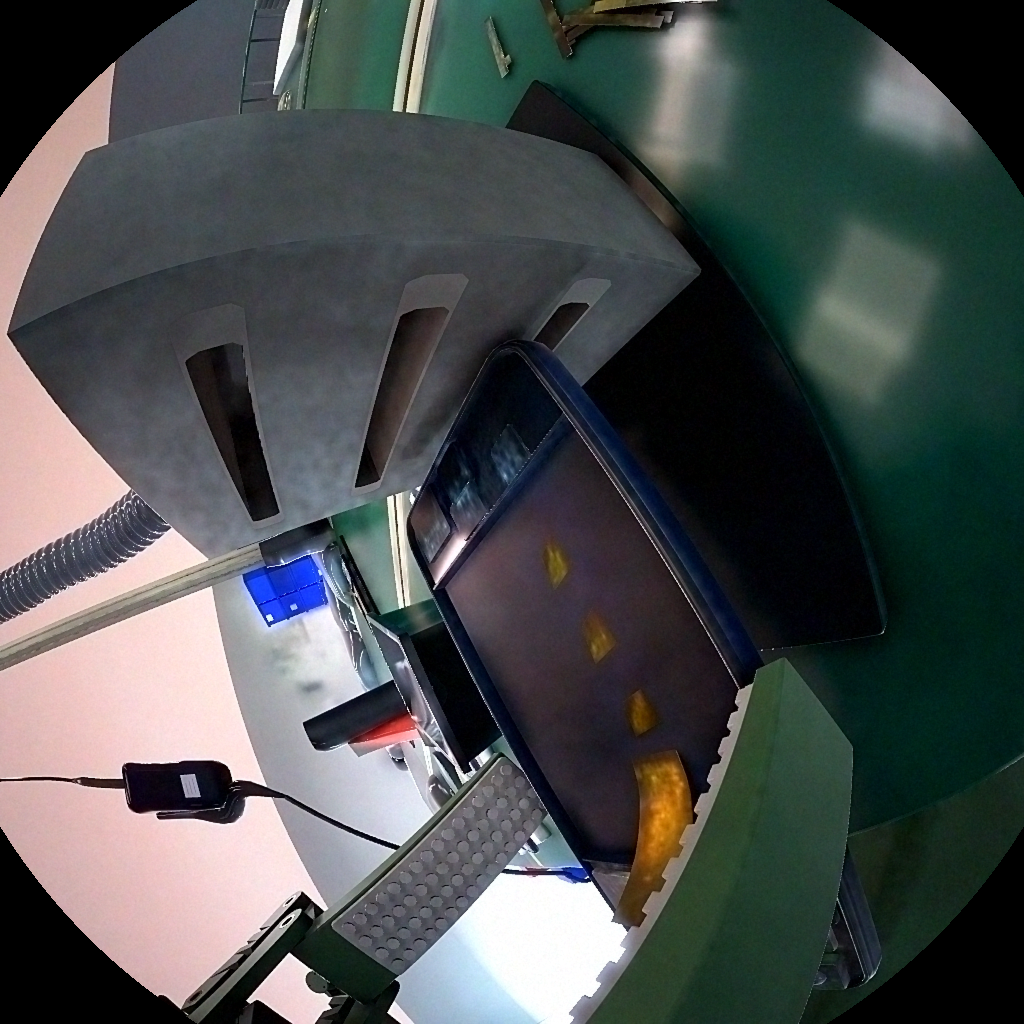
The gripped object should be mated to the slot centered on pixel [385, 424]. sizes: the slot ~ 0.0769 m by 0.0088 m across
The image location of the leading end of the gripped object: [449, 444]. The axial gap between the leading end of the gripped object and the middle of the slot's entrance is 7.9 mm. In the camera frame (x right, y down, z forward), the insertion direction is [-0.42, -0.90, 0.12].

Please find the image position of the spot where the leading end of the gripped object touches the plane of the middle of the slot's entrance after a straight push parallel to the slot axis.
[438, 418]
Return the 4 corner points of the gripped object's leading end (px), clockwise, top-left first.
[494, 336], [522, 340], [423, 514], [402, 519]
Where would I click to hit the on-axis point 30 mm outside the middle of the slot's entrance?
[433, 542]
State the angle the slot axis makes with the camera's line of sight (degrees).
65
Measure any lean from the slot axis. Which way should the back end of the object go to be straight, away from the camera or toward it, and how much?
Away from the camera, 14 degrees.
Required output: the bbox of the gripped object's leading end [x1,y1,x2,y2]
[402, 336, 522, 519]
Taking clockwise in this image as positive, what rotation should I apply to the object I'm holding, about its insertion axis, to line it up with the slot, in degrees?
-10°
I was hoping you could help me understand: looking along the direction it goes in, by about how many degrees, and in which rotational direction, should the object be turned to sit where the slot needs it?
10° counterclockwise
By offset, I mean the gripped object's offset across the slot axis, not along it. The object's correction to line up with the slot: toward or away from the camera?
Toward
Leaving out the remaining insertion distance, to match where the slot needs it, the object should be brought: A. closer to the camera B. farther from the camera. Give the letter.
A
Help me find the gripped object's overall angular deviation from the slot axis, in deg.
14
